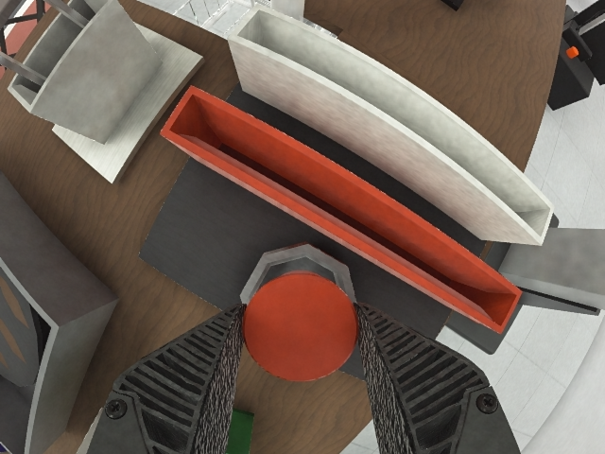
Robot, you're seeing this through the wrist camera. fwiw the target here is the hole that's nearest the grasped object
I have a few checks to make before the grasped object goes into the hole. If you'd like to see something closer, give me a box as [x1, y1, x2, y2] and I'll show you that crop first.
[200, 220, 380, 400]
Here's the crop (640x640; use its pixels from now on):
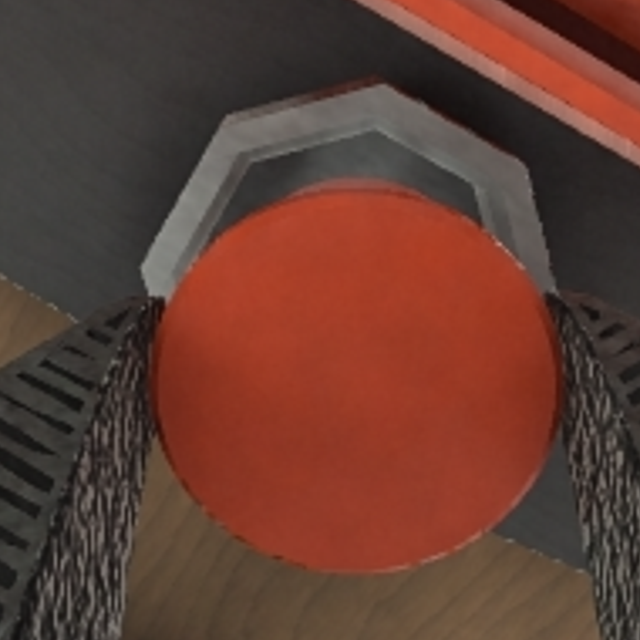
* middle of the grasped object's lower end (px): [356, 302]
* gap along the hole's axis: 1.0 cm
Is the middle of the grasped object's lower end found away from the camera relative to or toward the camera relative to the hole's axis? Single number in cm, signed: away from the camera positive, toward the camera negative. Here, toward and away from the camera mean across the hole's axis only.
-0.2
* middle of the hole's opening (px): [353, 295]
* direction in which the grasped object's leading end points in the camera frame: [-0.01, -0.02, 1.00]
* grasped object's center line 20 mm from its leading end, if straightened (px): [366, 353]
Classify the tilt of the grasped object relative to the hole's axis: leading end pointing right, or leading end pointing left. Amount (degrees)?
3 degrees right
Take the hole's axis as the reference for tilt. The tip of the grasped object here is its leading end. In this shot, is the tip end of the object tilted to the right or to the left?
It's tilted to the right.
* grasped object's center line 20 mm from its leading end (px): [356, 353]
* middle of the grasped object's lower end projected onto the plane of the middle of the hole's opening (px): [351, 281]
